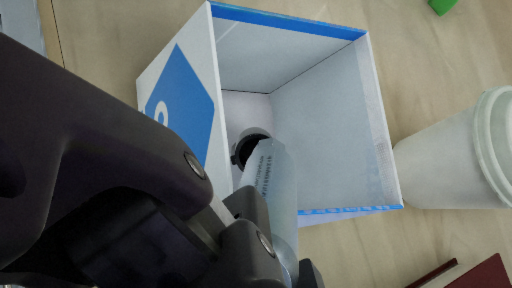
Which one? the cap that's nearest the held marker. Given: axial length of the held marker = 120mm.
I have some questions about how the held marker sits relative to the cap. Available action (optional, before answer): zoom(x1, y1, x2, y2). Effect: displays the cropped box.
zoom(210, 90, 310, 190)
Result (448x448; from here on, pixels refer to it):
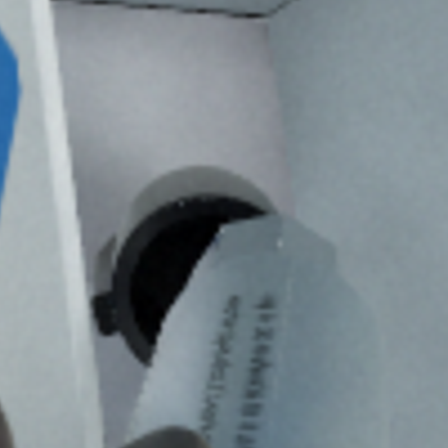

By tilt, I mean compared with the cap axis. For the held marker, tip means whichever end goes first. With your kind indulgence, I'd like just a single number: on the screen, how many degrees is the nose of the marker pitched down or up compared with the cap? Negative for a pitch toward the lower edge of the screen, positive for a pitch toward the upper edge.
+5°

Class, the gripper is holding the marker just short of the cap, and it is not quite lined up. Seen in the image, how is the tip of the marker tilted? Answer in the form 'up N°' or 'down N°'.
up 5°

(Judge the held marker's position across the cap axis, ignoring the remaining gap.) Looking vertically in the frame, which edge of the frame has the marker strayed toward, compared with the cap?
The top edge

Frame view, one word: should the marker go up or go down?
down

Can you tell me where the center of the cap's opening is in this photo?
(208, 293)

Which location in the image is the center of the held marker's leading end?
(269, 289)

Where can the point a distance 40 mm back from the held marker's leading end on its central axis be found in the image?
(248, 407)

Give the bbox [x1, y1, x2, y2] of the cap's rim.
[130, 215, 287, 369]

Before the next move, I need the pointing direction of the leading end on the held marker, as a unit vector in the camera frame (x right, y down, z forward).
[0.07, -0.23, 0.97]

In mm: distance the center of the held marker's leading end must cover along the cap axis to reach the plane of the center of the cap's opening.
Unclear when looking along the axis: probably 0 to 24 mm. A side view would settle it.

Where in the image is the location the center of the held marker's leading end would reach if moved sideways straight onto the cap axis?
(215, 328)

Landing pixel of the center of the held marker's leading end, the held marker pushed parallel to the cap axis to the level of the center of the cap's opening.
(258, 257)
